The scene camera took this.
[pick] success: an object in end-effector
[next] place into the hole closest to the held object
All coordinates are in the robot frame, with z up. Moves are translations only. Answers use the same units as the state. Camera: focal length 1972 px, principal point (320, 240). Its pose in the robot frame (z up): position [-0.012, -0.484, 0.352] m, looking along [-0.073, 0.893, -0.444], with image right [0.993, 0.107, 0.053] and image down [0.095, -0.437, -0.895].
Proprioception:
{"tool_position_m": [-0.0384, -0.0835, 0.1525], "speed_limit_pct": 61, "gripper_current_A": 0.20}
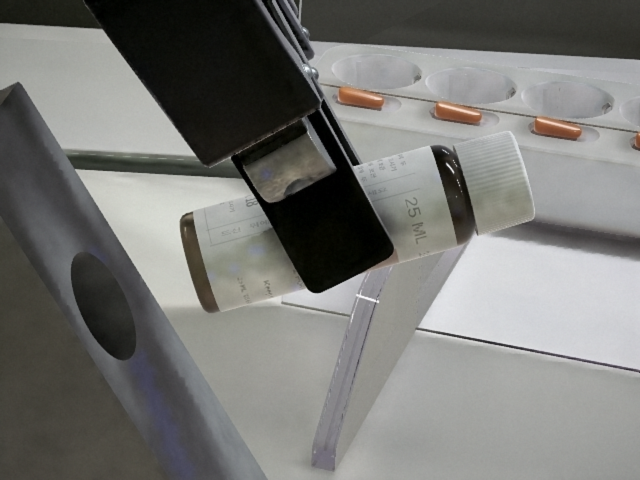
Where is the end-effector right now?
[-0.0384, -0.0835, 0.1525]
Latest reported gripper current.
0.20 A
